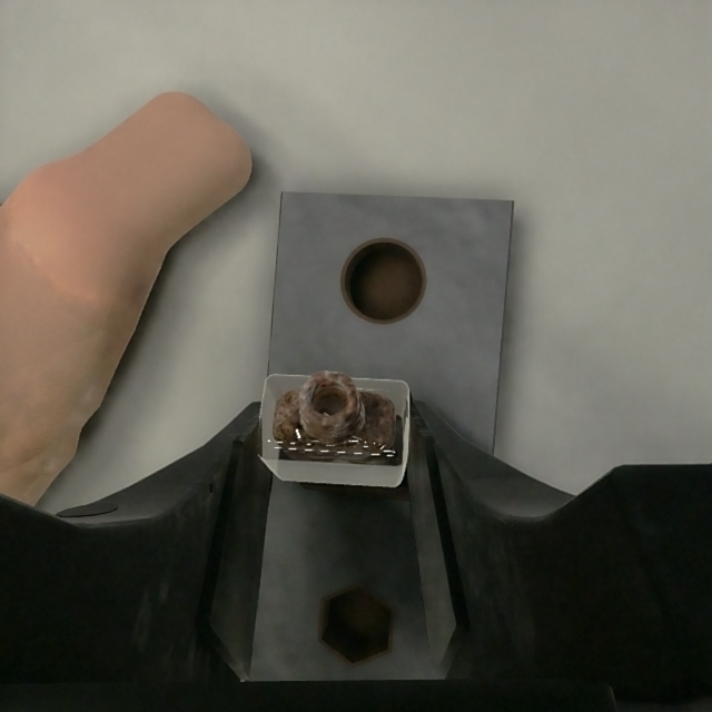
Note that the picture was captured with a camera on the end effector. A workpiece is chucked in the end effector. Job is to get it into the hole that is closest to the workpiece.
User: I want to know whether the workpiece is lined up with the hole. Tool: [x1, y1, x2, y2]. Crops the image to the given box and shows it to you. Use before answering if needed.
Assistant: [190, 340, 510, 660]
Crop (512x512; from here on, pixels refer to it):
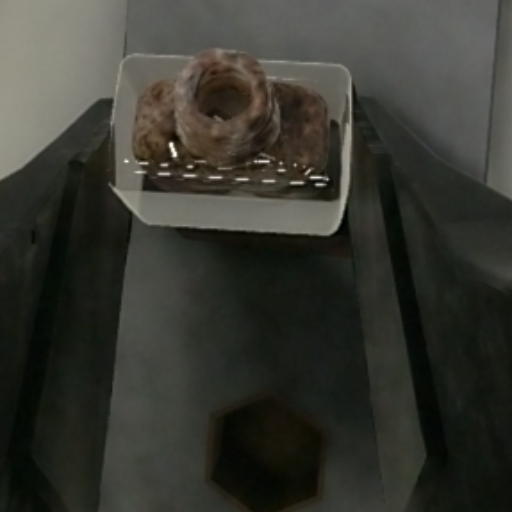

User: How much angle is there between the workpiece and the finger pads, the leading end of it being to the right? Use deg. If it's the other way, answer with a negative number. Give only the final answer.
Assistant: 1.4

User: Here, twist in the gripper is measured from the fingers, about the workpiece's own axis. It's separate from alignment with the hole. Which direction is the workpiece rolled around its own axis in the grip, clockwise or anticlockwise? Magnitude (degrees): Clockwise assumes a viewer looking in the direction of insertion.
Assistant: 4.9° clockwise

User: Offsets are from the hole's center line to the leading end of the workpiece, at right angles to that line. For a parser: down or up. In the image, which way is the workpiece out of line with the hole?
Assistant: up

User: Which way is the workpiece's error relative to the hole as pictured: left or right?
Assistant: Left

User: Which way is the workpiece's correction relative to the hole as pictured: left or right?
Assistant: Right

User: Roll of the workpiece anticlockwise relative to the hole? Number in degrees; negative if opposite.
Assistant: 2.8

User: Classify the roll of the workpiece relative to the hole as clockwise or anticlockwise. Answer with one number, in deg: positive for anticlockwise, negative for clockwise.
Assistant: 2.8

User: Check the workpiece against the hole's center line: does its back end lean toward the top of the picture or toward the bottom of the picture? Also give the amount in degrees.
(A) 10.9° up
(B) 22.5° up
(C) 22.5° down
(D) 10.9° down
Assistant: B

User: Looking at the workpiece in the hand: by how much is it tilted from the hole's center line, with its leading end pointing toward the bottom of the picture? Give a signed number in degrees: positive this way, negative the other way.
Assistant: 22.5

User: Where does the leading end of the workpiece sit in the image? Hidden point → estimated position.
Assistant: [242, 173]

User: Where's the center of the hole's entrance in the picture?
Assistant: [287, 181]

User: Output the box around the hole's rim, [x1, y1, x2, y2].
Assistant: [183, 109, 394, 255]

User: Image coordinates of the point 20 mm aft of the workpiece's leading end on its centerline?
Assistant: [234, 143]

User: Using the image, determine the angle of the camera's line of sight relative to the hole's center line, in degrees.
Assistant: 12.0

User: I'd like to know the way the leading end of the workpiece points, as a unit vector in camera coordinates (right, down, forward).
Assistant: [0.03, 0.38, 0.92]

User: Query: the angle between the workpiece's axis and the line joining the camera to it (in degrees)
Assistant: 13.5

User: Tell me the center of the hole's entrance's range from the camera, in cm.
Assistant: 16.3 cm

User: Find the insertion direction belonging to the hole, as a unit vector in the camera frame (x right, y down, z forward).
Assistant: [0.14, 0.00, 0.99]

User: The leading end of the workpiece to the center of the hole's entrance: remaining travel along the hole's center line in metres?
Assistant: Hard to tell from nearly end-on: roughly 0.003 to 0.020 m. A side view would settle it.

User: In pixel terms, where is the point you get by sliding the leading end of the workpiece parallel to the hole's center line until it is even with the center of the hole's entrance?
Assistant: [249, 165]

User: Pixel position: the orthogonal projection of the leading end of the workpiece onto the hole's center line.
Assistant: [281, 189]
